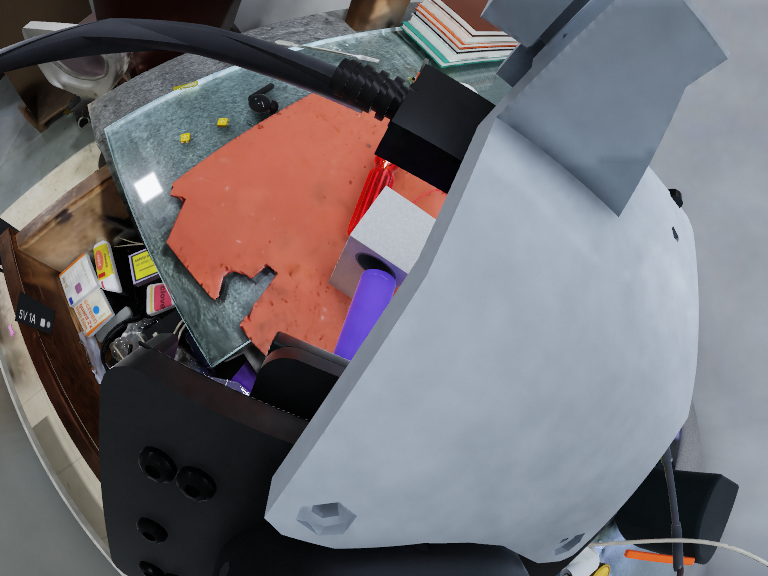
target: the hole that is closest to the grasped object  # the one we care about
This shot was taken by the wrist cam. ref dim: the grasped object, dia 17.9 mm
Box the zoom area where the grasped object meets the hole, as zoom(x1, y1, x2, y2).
zoom(280, 230, 440, 390)
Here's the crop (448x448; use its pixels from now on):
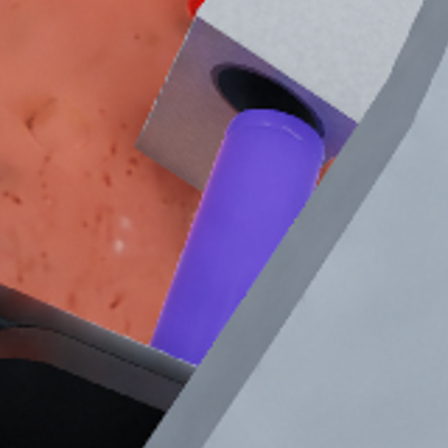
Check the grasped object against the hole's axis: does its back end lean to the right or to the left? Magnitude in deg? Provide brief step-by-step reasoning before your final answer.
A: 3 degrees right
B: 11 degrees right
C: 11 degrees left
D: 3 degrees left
Leading end at x=277, y=137
30 mm back along its center line: x=229, y=283
If it were straight, that would be at x=189, y=278
The difference has a component of 35.2 px to the right
At about 6.05 px/mm, that's 35.2 / 6.05 = 5.8 mm
Its back end leans asin(5.8 / 30) = 11° that way, so its leading end points to the left
=> B
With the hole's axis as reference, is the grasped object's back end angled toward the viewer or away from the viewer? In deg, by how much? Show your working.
If it were straight, the grasped object would be seen about 69° from end-on
It's seen about 56° from end-on
Its back end leans 69 - 56 = 13° toward the viewer, so its leading end points away from the viewer
=> 13 degrees toward
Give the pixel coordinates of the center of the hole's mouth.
x=266, y=105
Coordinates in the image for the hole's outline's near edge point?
x=278, y=84
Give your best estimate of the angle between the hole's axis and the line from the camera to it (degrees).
67
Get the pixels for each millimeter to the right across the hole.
5.7
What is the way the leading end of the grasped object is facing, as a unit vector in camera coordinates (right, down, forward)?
[0.25, -0.80, 0.54]
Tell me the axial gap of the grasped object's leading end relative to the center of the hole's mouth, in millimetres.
2.7
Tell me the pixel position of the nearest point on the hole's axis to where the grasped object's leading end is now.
x=259, y=117
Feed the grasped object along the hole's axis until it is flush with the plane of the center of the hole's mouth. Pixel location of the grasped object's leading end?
x=284, y=125
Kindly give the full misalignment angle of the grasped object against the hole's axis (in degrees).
18
